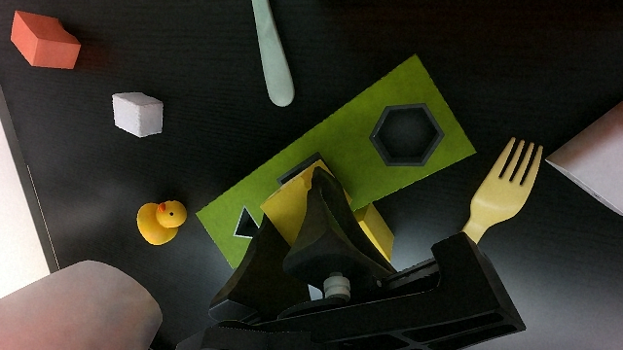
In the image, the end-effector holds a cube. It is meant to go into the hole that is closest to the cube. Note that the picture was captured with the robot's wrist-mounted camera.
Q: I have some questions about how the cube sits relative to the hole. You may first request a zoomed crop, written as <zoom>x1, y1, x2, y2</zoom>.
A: <zoom>260, 120, 390, 250</zoom>
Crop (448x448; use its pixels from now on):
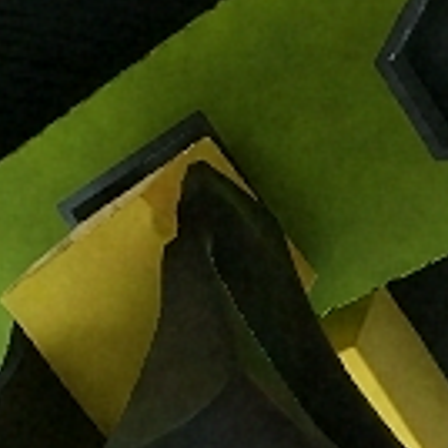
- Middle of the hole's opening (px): (179, 242)
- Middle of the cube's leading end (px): (194, 248)
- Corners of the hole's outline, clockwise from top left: (69, 209), (200, 123), (299, 277), (160, 348)
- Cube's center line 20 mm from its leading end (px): (161, 293)
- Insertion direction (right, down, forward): [0.37, -0.29, 0.88]
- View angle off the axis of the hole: 29.9°
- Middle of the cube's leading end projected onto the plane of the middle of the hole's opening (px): (200, 243)
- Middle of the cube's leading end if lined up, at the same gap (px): (173, 248)
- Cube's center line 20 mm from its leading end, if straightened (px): (153, 288)
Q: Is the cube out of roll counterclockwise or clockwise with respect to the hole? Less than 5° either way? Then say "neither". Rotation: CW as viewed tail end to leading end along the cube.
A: neither
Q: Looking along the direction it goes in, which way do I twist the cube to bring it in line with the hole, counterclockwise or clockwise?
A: Twist it 2.4° clockwise.
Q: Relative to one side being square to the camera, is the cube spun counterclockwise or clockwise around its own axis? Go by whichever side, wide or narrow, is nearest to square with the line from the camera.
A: Clockwise
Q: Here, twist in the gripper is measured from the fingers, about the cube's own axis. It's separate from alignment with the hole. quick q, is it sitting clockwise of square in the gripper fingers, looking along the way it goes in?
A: yes
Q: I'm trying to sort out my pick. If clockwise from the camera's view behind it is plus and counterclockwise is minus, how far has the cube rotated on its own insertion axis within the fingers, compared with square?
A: 1.8°
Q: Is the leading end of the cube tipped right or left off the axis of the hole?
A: Left
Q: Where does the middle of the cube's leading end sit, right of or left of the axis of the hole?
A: Right
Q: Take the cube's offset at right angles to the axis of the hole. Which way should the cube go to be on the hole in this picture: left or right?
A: left
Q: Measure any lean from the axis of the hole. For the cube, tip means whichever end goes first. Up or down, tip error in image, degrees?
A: Up 1.8°
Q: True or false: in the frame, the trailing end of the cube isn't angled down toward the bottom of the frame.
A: False
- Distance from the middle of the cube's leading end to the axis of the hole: 4.4 mm
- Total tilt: 4.4°
